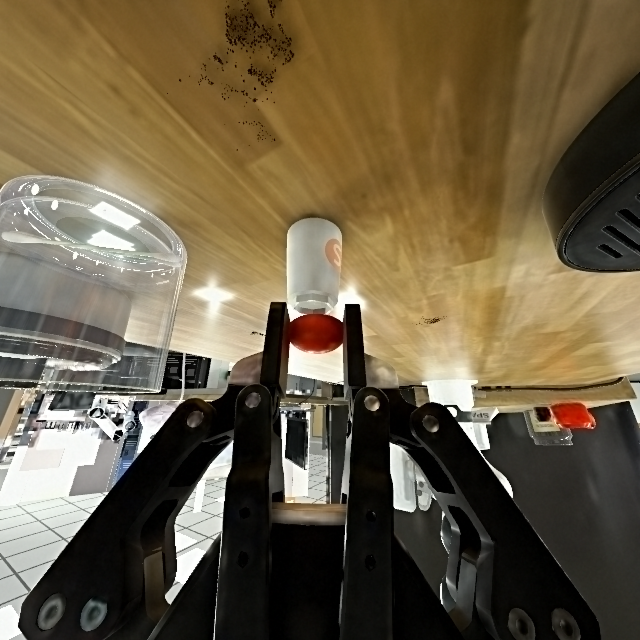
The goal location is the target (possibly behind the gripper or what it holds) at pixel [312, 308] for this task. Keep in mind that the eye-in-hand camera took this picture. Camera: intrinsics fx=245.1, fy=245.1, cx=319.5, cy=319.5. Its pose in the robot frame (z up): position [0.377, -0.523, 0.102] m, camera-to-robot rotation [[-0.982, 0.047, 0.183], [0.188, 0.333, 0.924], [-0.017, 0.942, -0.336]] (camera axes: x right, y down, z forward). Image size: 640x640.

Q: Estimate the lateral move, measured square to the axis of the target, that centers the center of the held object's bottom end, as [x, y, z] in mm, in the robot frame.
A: [4.4, 8.2, 0.0]
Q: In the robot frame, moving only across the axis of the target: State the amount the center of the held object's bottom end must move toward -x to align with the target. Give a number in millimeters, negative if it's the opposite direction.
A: -4.4
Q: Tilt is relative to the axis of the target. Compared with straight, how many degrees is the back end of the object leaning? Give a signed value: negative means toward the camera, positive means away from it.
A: -14.4°
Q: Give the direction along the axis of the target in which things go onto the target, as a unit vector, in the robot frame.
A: [0.00, 0.00, -1.00]
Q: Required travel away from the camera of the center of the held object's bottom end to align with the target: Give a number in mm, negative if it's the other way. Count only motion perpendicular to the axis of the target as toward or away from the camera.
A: 9.0
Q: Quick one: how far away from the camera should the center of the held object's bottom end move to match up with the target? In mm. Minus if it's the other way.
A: 9.0
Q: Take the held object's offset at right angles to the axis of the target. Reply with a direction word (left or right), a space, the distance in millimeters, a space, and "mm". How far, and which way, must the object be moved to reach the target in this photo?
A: left 2.5 mm
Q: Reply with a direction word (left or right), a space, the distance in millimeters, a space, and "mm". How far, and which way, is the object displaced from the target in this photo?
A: right 2.5 mm
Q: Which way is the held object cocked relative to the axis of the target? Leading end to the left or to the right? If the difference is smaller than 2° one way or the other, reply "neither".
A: neither
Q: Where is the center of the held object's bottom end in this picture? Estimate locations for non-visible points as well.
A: (316, 329)
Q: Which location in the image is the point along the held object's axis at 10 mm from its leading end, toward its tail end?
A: (316, 347)
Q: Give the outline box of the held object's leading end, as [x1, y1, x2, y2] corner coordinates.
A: [287, 313, 345, 343]
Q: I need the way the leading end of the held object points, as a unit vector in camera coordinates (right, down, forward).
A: [0.01, -0.83, 0.56]
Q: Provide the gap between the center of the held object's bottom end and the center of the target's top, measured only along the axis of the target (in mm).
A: 15.1
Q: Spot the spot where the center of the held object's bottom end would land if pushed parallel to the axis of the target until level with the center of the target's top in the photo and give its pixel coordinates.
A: (317, 302)
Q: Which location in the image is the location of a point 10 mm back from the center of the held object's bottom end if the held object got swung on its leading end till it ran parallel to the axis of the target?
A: (316, 349)
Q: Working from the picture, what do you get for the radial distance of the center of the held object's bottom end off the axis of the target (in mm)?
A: 9.3
